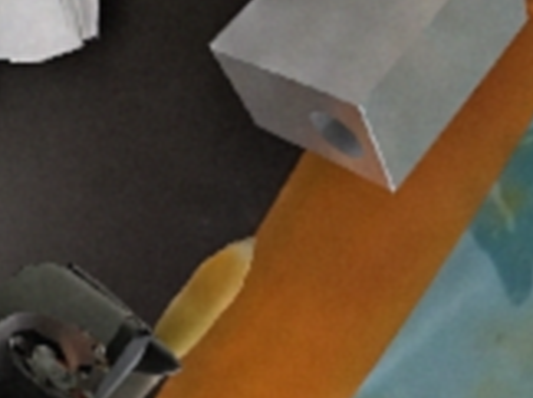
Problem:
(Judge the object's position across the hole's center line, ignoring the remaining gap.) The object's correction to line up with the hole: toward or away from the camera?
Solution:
Toward
